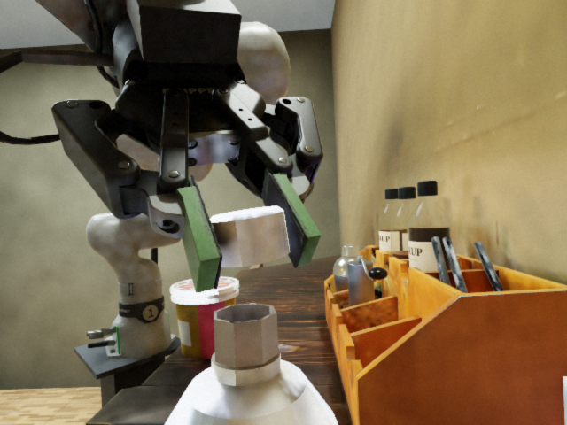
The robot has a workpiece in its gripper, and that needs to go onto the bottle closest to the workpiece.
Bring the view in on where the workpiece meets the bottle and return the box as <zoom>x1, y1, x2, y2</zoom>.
<zoom>160, 170, 320, 330</zoom>
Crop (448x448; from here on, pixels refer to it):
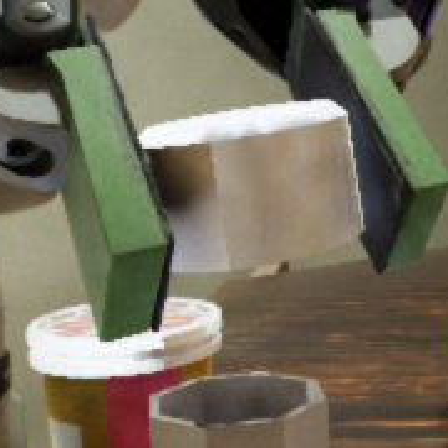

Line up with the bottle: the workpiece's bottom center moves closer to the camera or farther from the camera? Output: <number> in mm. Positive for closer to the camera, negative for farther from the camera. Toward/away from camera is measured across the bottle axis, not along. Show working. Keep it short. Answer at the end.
Bottom at [259, 243], bottle at [237, 396]
Gap along the axis ≈ 22.1 mm
Pushed straight on, it lands at [266, 384]
Its miss has a component of 10.2 px farther from the camera
Scale that way ≈ 1.9 px/mm
Offset = 10.2 / 1.9 = 5.4 mm
Final answer: +5.4

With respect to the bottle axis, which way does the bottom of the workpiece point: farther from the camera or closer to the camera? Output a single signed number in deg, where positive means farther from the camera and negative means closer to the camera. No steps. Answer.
+3

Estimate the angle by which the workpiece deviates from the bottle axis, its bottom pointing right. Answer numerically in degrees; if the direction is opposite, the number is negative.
+6

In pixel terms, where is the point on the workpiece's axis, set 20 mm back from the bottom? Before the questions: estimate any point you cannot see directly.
[239, 117]

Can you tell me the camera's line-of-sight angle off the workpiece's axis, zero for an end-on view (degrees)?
79°

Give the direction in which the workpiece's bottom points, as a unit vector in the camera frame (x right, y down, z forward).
[0.15, 0.99, 0.08]

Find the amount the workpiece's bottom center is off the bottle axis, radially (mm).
6.9 mm
